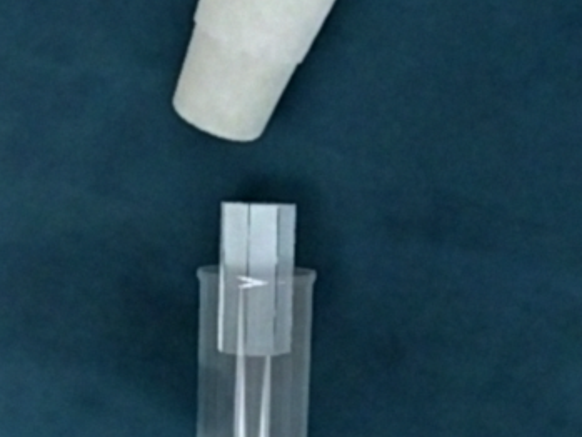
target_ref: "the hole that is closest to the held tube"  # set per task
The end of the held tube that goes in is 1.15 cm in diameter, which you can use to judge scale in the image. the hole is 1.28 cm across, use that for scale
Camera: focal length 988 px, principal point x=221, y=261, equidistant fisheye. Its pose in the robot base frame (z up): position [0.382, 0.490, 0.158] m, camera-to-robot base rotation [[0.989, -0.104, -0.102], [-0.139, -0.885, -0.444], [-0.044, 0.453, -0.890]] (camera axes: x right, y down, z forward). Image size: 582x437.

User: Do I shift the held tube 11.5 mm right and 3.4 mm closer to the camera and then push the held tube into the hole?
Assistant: Not yet. That move goes the wrong way. Tilt the held tube's back end 21 degrees left and 21 degrees farther from the camera, pivoting on its leading end. Shift the held tube 11.5 mm left and 3.4 mm closer to the camera. Then guide it straight in.
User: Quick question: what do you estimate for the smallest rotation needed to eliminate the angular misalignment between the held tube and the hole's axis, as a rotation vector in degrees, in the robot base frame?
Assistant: [20, -11, -19]
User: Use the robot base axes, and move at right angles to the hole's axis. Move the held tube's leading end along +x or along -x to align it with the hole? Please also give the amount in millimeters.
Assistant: 10.3 mm -x
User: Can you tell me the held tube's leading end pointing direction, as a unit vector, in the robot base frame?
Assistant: [0.14, 0.92, -0.37]
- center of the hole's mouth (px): x=215, y=119
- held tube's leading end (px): x=258, y=203
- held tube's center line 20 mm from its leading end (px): x=254, y=323
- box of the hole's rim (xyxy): [177, 100, 253, 139]
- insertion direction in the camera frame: [0.35, -0.82, -0.44]
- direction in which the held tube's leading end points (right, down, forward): [0.02, -1.00, -0.09]
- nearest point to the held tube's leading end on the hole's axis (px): x=190, y=184
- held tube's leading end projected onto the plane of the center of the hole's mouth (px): x=285, y=141
